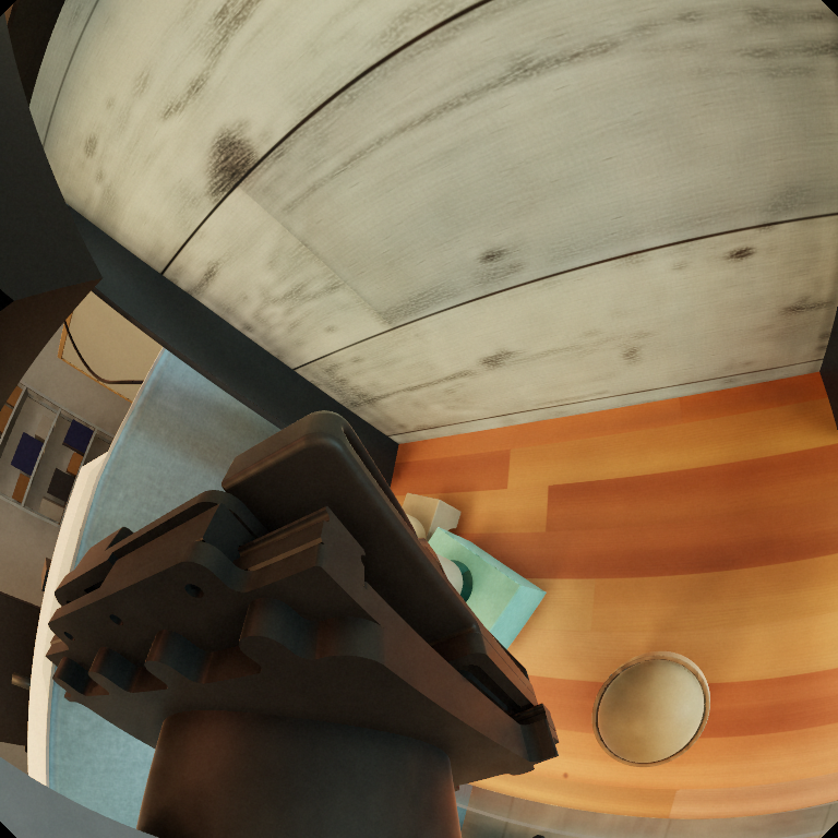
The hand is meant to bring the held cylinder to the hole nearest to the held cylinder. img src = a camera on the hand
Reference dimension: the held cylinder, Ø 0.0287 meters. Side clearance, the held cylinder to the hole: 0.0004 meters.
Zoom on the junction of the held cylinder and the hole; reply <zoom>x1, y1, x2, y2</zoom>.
<zoom>400, 550, 510, 660</zoom>
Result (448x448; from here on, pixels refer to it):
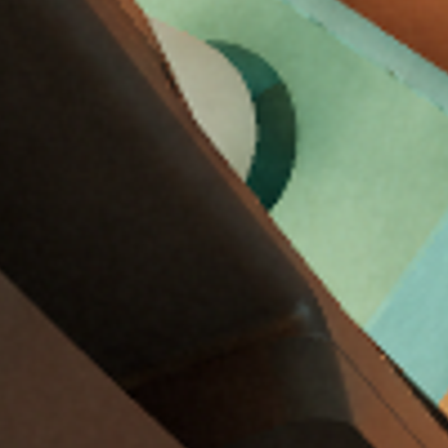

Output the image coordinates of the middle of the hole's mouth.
(201, 144)

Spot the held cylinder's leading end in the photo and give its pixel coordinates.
(151, 134)

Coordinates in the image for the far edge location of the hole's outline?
(115, 122)

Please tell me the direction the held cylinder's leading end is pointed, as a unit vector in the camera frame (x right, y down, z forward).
[0.35, 0.46, 0.82]

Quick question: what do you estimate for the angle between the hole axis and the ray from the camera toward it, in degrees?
33°

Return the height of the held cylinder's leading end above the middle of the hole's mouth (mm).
8.0 mm

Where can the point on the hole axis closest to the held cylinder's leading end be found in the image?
(169, 136)

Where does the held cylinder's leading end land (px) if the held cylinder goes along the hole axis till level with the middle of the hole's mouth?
(183, 142)

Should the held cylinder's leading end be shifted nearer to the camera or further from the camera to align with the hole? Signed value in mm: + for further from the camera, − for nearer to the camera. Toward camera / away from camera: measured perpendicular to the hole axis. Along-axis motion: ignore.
-2.8

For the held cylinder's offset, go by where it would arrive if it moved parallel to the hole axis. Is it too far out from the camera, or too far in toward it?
Too far out from the camera, 2.8 mm.

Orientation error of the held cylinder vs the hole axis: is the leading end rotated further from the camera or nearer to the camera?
further

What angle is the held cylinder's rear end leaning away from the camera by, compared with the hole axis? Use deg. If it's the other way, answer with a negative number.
-15
